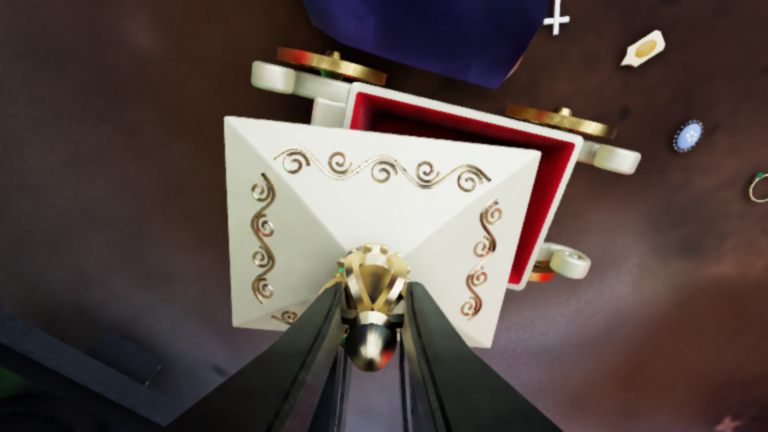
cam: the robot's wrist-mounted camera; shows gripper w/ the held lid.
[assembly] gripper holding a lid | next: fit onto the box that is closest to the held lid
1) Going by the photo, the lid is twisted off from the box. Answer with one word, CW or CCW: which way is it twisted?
CCW
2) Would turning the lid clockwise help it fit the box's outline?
Yes.
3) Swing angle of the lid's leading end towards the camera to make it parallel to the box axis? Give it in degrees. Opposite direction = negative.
-1
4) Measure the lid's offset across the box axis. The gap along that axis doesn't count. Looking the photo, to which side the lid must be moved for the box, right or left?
Right
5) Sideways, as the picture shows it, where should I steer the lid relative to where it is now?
Further right
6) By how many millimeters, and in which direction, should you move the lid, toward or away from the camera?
4.4 mm toward the camera
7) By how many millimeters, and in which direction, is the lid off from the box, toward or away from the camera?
4.4 mm away from the camera
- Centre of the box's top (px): [445, 197]
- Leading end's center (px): [374, 243]
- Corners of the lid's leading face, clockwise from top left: [228, 115], [537, 150], [487, 342], [236, 321]
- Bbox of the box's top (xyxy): [318, 78, 587, 293]
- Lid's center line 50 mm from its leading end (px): [370, 338]
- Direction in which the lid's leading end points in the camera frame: [-0.01, -0.34, 0.94]
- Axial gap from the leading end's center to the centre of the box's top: 20.0 mm
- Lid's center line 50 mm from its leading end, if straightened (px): [367, 335]
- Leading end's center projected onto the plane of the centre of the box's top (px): [375, 223]
